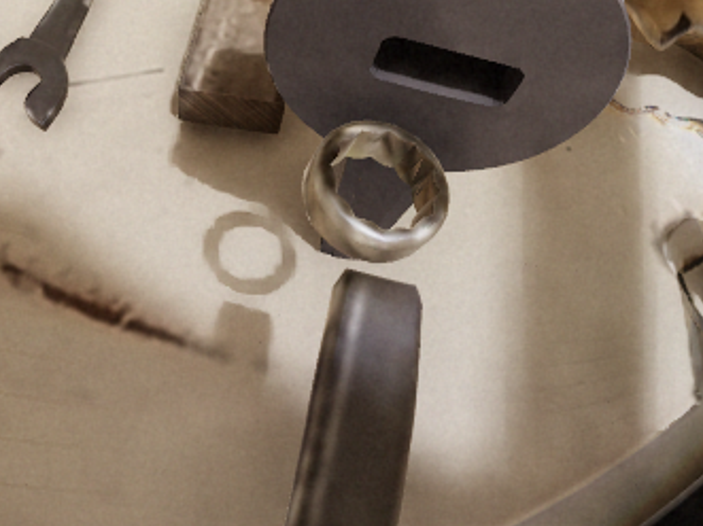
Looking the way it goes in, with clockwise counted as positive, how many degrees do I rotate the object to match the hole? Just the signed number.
-5.4

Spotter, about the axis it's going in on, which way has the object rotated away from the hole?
Clockwise

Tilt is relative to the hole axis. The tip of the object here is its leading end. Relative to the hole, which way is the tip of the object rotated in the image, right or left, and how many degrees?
Right, 4.9 degrees

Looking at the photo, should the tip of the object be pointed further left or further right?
It should be pointed further left.

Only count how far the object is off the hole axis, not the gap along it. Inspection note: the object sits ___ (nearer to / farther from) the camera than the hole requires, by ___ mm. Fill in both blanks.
Farther from, 9.4 mm

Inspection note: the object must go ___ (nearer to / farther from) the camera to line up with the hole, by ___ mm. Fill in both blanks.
Nearer to, 9.4 mm

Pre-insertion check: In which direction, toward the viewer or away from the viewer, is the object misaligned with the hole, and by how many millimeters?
Away from the viewer, 9.4 mm

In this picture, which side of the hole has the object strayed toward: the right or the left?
It has strayed toward the left.
